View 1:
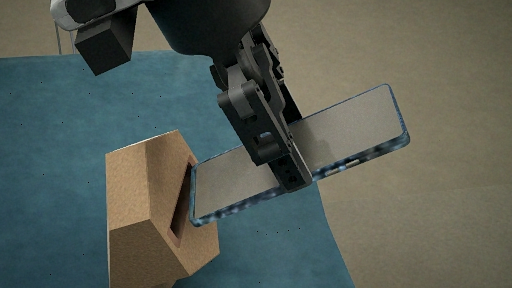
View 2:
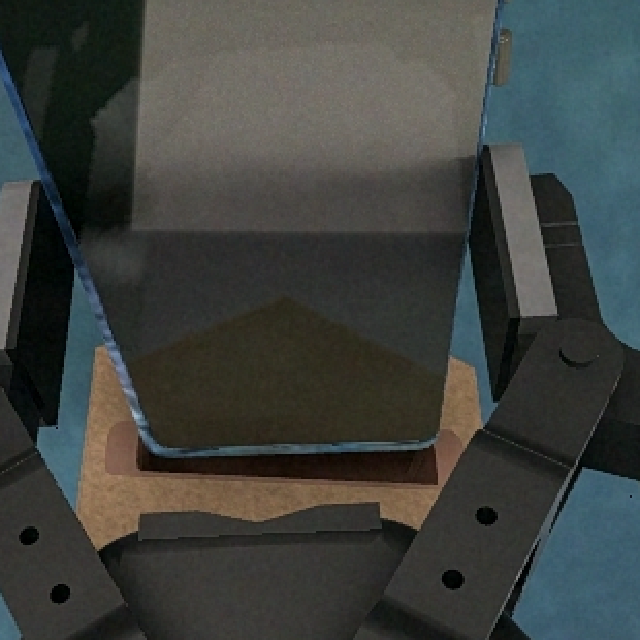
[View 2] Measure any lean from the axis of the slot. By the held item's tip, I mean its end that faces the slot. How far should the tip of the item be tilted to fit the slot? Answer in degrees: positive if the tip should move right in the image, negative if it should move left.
-9°

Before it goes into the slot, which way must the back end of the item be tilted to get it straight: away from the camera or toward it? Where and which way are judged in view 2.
The back end must be tilted 2° away from the camera.
